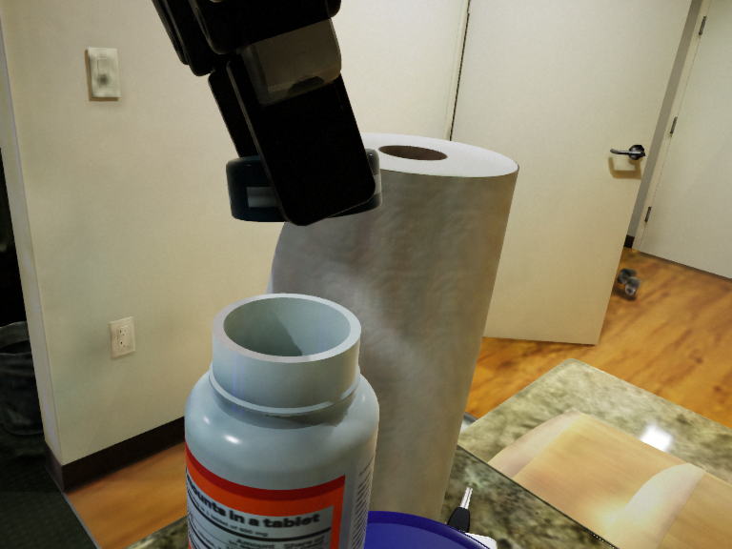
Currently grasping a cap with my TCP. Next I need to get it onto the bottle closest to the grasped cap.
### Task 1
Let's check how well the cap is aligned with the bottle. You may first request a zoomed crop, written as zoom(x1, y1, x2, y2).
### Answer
zoom(120, 100, 440, 420)
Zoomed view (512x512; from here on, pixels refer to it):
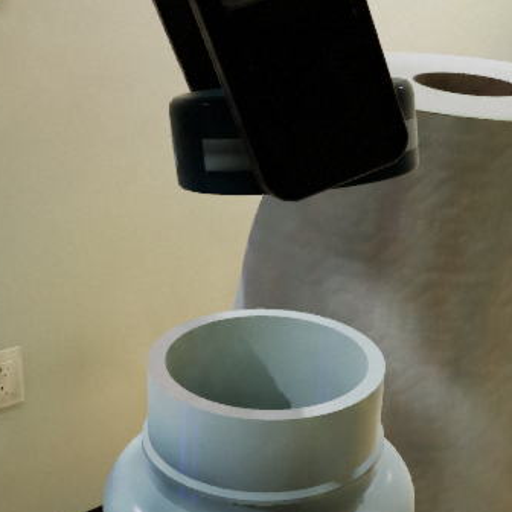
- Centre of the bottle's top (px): x=268, y=357
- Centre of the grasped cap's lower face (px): x=299, y=174
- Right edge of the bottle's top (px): x=386, y=362
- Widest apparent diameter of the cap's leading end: 241 px
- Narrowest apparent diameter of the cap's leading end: 34 px
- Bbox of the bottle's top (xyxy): [146, 308, 385, 420]
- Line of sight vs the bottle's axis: 62°
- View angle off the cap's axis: 82°
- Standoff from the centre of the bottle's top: 24.4 mm
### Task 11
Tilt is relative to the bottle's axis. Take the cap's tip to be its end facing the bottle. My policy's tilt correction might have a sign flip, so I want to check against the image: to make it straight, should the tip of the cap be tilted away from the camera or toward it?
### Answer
The tip should be tilted away from the camera.
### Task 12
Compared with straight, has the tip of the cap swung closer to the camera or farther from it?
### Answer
closer
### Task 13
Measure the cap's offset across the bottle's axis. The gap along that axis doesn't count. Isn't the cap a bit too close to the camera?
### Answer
No
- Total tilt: 12°
